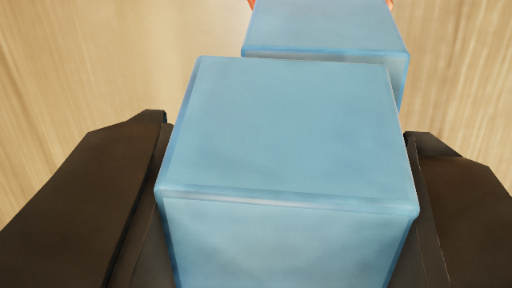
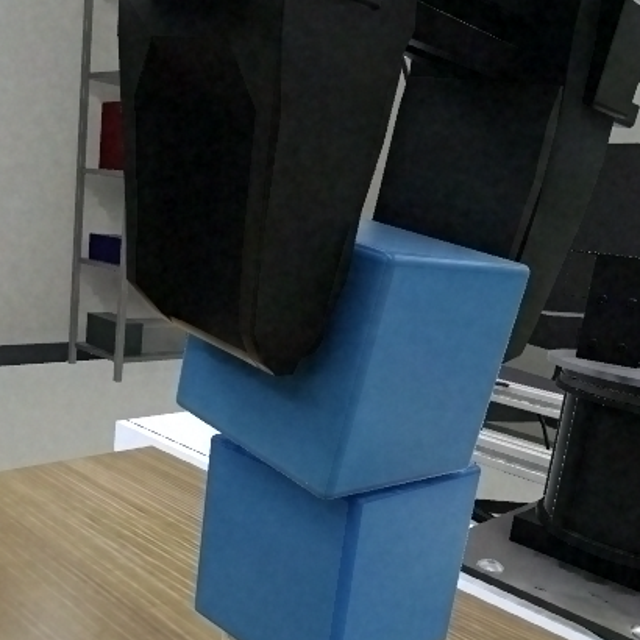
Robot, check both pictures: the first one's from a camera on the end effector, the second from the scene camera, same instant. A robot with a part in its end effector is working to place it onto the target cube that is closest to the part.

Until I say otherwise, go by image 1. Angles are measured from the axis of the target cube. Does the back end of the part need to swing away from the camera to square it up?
No
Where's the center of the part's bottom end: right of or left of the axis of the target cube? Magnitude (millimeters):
left, 6 mm
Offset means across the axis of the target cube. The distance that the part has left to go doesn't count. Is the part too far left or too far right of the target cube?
left
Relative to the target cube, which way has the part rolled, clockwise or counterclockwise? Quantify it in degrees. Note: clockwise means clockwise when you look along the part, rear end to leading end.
clockwise, 1.5°
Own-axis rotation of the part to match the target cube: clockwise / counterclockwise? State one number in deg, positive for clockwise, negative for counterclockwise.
-1.5
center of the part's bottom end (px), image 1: (285, 131)
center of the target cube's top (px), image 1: (318, 123)
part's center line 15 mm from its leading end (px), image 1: (282, 195)
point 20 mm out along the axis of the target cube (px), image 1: (320, 198)
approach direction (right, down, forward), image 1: [0.10, -0.58, 0.81]
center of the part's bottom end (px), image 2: (321, 437)
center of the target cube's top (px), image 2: (345, 449)
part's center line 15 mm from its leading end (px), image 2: (346, 333)
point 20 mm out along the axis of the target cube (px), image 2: (364, 311)
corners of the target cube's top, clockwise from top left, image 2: (206, 433), (336, 414), (485, 465), (358, 500)
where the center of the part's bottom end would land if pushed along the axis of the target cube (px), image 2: (319, 455)
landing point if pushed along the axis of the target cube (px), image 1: (286, 123)
